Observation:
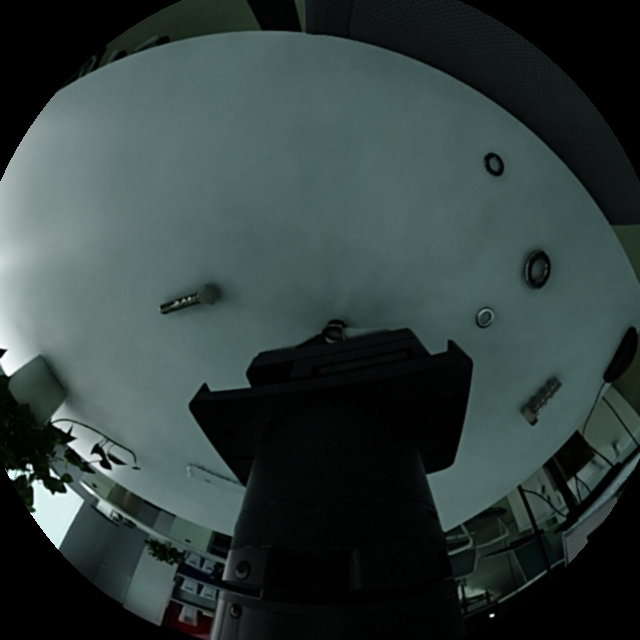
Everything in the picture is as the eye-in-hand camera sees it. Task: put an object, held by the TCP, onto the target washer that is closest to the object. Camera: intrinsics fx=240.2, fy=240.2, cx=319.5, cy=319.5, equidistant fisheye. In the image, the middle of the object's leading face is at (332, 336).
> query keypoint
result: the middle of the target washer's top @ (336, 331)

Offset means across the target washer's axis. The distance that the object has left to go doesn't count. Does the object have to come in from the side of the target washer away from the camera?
No
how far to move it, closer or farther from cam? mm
farther, 3.1 mm
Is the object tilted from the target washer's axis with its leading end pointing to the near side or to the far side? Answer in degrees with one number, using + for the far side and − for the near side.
1
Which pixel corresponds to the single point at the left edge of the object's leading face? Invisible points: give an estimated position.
(319, 336)
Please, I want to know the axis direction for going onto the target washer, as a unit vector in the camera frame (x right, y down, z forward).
[0.07, -0.42, 0.90]
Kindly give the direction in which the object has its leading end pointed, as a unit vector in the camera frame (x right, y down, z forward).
[0.02, -0.41, 0.91]
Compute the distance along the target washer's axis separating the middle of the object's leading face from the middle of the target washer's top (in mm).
14.3
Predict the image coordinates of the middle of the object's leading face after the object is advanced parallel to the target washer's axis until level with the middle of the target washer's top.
(333, 327)
